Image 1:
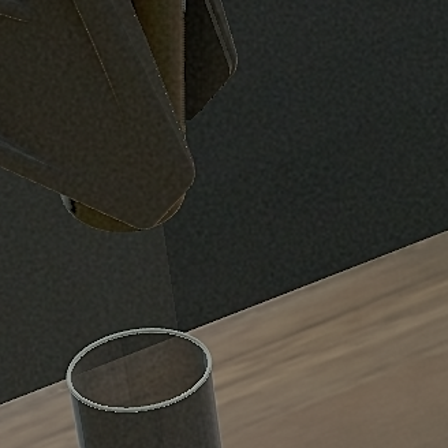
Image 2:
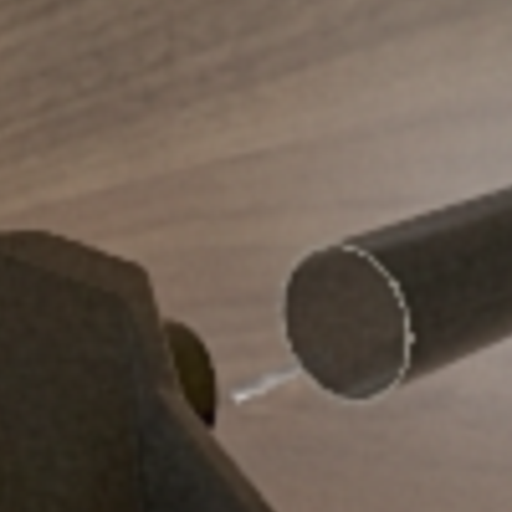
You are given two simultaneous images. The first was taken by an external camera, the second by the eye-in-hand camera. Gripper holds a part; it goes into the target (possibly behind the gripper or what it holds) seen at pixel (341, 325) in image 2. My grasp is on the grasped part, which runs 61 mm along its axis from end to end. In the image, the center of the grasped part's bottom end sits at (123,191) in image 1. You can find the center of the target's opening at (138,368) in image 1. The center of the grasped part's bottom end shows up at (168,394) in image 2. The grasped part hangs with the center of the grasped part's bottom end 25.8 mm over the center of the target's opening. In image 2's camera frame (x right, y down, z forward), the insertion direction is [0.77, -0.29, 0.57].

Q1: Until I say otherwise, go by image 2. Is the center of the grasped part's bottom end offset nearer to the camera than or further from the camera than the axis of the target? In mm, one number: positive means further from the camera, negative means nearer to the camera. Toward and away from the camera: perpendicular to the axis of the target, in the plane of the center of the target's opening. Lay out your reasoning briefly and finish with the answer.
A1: Image 2: leading end at (168,394), target at (341,325)
Image 1: leading end at (123,191), target at (138,368)
Let g be the gap along the axis, d the offset away from image 2's camera, and s the offset downward in image 2
s ≈ 0.3 mm
In image 2 it looks 18.9 mm out along the axis: 0.68 g + 0.73 d = 18.9
In image 1 it looks 1.4 mm across the axis (right is positive): 0.82 d - 0.57 s = 1.4
Solving: g = 25.7 mm, d = 1.9 mm
So: 1.9
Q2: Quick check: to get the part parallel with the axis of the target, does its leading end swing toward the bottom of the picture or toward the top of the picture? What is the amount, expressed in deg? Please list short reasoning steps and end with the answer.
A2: Leading end at (168,394)
10 mm back along its center line: (91,398)
If it were straight, that would be at (94,422)
The difference has a component of 24.3 px toward the top of the picture
At about 10.1 px/mm, that's 24.3 / 10.1 = 2.4 mm
Its back end leans asin(2.4 / 10) = 14° that way, so its leading end points toward the bottom of the picture
So: 14° up
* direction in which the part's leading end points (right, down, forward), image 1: [0.00, 0.68, 0.73]
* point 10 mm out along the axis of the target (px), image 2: (282,347)
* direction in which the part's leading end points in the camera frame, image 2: [0.80, -0.05, 0.59]
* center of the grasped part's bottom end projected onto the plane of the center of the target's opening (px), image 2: (330,331)
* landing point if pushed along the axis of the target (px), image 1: (148,361)
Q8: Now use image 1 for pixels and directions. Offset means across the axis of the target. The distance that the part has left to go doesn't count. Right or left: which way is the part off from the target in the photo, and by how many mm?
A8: Right, 1.4 mm
